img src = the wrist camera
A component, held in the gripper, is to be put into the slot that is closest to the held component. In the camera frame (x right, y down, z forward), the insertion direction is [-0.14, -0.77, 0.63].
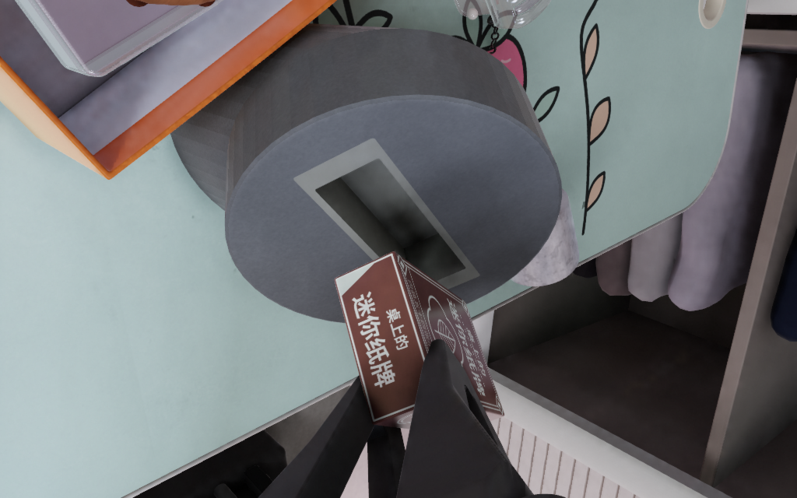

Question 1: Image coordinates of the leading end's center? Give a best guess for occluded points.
[406, 290]
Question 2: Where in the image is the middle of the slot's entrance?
[397, 232]
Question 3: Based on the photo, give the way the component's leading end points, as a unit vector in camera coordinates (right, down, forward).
[-0.27, -0.87, 0.41]
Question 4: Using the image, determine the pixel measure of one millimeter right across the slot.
3.1
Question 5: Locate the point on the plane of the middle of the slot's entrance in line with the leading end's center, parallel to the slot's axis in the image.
[397, 239]
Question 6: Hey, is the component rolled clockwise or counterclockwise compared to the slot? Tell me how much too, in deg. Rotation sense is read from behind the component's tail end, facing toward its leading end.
clockwise, 0.6 degrees
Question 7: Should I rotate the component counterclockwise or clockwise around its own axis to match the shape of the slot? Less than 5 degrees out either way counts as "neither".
neither
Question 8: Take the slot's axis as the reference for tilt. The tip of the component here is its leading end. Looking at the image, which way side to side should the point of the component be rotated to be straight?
Right
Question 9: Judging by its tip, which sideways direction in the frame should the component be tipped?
Right
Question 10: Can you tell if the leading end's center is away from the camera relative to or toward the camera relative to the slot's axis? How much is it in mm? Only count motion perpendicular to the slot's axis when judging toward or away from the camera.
away, 3 mm
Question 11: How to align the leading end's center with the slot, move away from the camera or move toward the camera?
toward
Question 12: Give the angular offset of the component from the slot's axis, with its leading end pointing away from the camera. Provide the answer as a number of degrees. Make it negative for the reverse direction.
-14.4
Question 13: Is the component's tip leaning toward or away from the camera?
It's leaning toward the camera.
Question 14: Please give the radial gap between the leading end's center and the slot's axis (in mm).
3 mm
